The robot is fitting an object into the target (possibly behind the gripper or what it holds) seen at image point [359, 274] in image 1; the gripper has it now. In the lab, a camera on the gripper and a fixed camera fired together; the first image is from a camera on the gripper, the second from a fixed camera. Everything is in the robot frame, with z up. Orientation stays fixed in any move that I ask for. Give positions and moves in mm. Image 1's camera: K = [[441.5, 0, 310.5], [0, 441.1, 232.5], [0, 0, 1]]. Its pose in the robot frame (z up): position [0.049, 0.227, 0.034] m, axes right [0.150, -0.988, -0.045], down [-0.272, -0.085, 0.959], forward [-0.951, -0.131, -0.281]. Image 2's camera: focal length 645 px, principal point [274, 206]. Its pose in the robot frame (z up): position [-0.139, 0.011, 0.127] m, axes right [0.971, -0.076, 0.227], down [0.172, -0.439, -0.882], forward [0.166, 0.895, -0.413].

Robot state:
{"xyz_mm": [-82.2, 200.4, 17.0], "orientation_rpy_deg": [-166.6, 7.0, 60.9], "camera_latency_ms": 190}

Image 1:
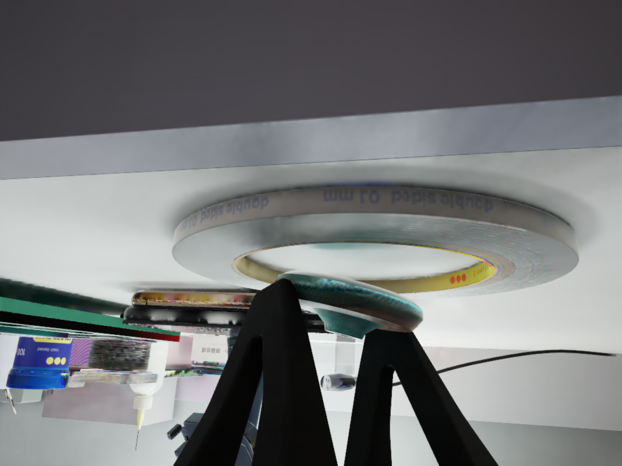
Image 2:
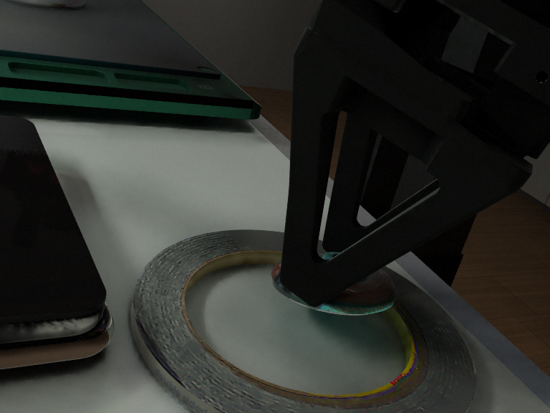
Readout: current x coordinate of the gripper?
-82.2 mm

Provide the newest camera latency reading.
190 ms
